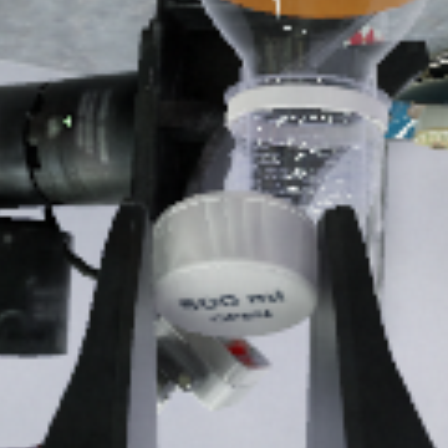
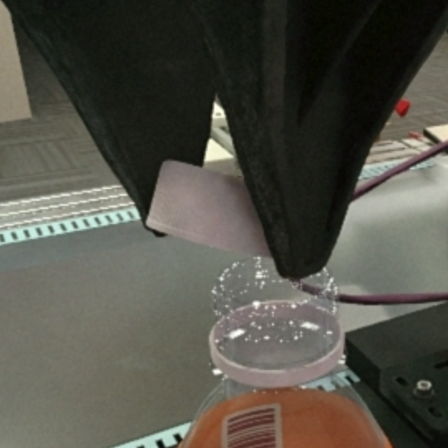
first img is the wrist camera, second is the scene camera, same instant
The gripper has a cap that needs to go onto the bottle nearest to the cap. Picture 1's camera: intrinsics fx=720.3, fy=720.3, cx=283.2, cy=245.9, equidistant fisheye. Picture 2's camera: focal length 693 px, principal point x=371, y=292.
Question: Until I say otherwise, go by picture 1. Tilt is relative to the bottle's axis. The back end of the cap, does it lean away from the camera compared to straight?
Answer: No
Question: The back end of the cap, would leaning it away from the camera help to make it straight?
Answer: Yes
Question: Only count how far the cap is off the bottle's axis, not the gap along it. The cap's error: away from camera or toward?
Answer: Away from the camera.
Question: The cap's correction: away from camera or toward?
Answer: Toward the camera.
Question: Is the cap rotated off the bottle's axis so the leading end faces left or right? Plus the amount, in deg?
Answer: 3° left
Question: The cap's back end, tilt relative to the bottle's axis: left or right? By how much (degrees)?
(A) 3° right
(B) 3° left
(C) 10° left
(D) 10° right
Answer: A
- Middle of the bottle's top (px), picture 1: x=304, y=202
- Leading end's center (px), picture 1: x=235, y=238
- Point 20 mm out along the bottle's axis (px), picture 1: x=299, y=312
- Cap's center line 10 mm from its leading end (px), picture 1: x=234, y=286
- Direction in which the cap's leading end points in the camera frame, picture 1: [-0.02, -0.86, 0.52]
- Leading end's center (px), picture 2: x=219, y=241
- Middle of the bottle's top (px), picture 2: x=274, y=280
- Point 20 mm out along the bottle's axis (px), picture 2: x=270, y=191
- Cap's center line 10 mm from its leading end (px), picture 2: x=230, y=195
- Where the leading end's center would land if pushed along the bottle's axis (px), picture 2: x=221, y=271
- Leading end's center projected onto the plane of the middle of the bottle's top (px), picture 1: x=237, y=200
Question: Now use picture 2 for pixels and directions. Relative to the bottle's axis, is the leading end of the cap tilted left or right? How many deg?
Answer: 17° left
